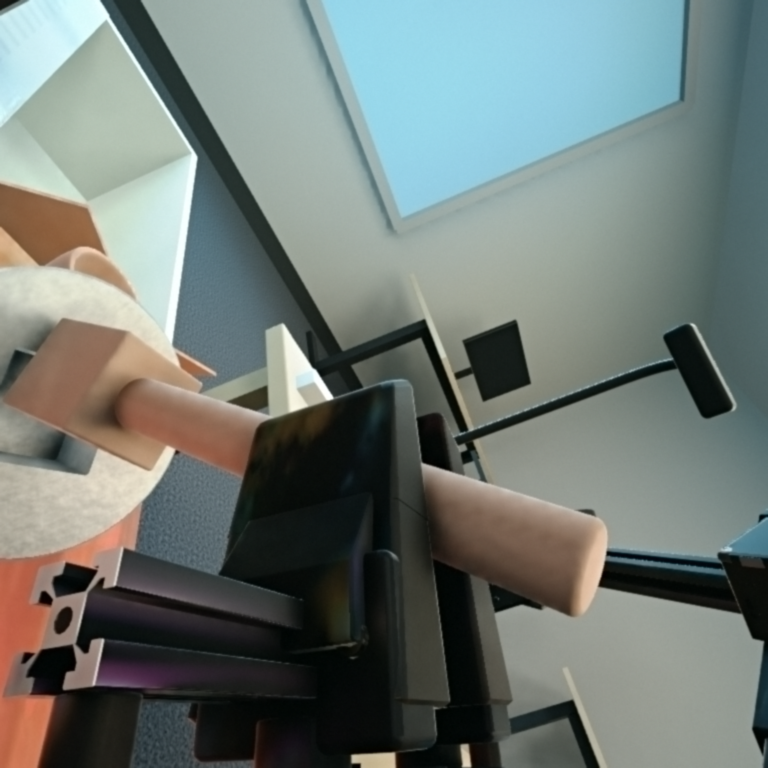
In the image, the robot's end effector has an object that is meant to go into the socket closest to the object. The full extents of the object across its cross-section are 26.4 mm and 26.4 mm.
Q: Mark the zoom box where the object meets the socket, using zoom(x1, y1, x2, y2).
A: zoom(0, 170, 390, 560)
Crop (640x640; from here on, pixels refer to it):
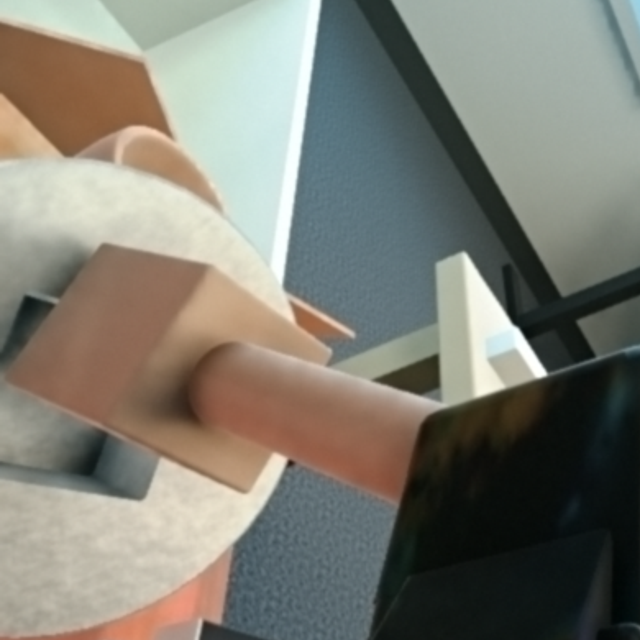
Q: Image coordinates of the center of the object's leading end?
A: [122, 348]
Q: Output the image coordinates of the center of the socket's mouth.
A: [89, 402]
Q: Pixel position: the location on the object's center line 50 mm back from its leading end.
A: [301, 408]
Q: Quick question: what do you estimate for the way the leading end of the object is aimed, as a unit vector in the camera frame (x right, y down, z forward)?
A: [-0.81, -0.17, 0.56]
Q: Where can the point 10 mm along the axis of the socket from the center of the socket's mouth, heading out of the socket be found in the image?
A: [114, 411]
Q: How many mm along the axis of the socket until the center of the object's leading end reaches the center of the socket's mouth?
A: 3.5 mm
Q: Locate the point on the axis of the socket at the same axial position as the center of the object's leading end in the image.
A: [97, 405]
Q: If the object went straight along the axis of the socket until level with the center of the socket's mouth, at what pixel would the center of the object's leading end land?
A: [113, 346]
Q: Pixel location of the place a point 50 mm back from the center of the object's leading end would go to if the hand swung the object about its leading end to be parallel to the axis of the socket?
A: [284, 389]
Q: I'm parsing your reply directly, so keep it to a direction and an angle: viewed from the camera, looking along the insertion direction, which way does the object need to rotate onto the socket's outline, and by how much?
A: counterclockwise 13°
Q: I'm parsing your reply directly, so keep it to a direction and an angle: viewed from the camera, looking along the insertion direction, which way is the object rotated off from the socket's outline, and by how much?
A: clockwise 13°
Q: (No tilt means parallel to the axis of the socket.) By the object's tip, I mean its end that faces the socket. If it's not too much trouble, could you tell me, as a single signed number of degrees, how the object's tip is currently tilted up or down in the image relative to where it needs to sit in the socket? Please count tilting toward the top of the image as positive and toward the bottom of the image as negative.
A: +2°
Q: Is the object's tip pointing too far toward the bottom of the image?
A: No
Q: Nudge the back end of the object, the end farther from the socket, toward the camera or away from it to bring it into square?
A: Toward the camera
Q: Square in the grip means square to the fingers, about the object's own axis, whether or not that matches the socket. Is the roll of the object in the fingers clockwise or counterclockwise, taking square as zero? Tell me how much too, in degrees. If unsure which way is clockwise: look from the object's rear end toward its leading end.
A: Clockwise, 2°
